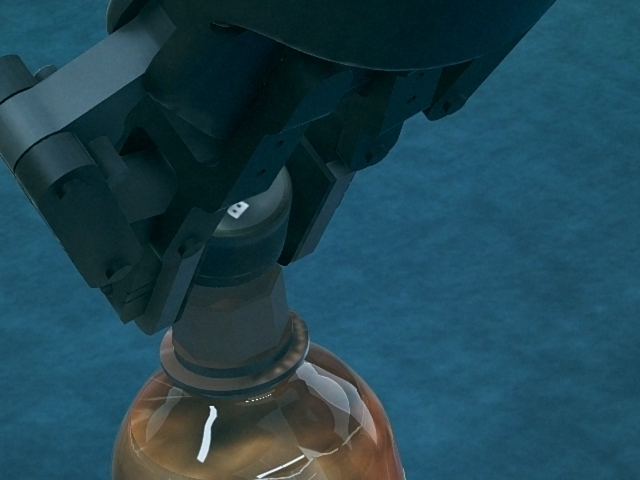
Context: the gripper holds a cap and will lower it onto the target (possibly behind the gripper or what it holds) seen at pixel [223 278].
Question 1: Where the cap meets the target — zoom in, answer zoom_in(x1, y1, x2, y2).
zoom_in(120, 140, 340, 360)
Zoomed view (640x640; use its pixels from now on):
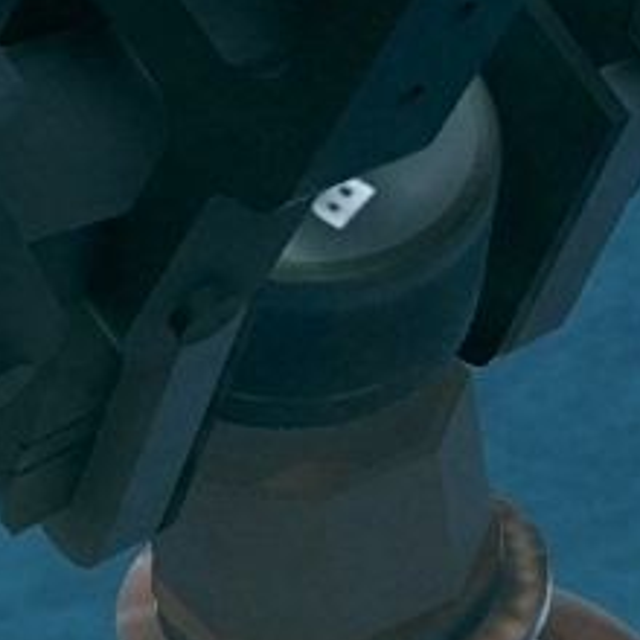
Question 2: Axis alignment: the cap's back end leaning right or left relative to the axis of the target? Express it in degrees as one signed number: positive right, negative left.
+12
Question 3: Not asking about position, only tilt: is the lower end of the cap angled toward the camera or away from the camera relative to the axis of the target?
away
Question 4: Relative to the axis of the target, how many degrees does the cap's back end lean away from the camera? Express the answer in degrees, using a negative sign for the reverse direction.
-19
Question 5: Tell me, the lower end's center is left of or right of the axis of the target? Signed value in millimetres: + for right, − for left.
-1
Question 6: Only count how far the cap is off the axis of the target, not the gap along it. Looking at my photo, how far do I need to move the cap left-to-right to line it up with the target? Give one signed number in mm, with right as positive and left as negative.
+1 mm
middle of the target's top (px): (300, 402)
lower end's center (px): (268, 263)
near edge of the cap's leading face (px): (281, 433)
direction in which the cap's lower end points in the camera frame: [-0.15, 0.61, 0.78]
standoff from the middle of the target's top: 13 mm
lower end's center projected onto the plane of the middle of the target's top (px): (292, 405)
